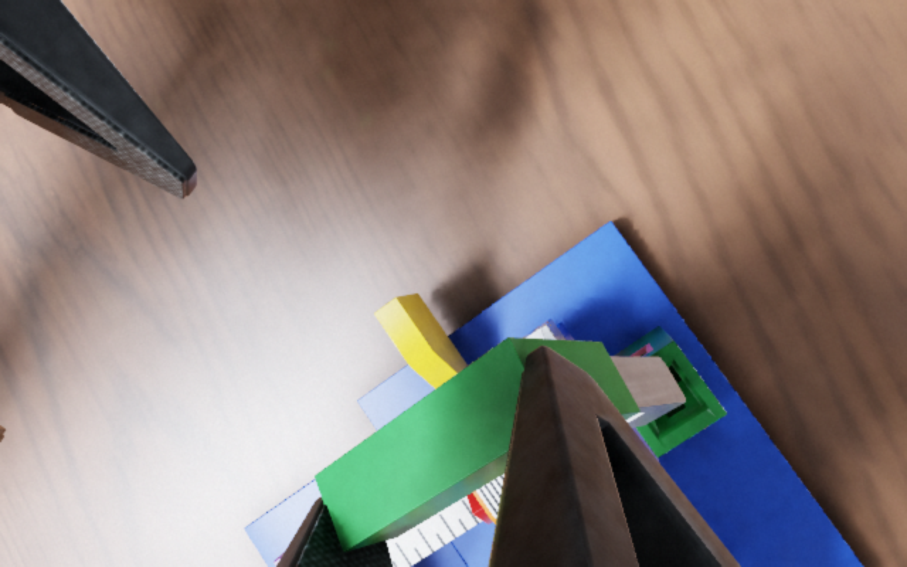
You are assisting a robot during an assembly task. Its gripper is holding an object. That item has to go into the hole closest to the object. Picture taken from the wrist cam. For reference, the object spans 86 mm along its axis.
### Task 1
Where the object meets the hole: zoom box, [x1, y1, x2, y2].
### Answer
[560, 330, 750, 520]
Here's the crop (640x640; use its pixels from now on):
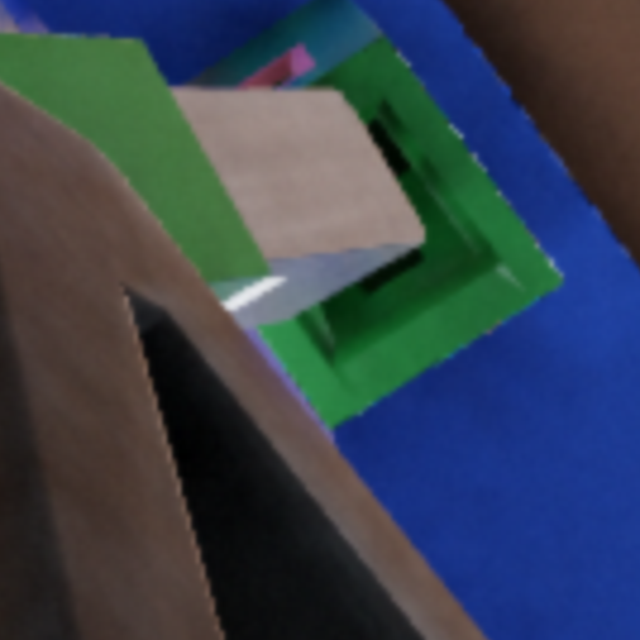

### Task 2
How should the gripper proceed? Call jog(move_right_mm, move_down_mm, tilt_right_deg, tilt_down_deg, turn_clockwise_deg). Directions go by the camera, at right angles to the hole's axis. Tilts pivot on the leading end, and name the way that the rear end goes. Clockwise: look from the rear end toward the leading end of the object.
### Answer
jog(2.4, 4.1, 26, 6, -2)
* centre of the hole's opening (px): (357, 234)
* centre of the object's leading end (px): (337, 202)
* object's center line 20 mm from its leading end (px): (241, 211)
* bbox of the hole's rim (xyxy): [222, 103, 494, 363]
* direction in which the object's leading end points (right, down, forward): [0.60, 0.09, 0.80]
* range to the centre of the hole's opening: 22.1 cm

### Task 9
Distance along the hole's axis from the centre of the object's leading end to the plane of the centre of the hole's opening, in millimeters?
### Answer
Can't tell exactly from nearly end-on: about 0 to 19 mm. A side view would settle it.
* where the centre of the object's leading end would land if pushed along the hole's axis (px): (329, 186)
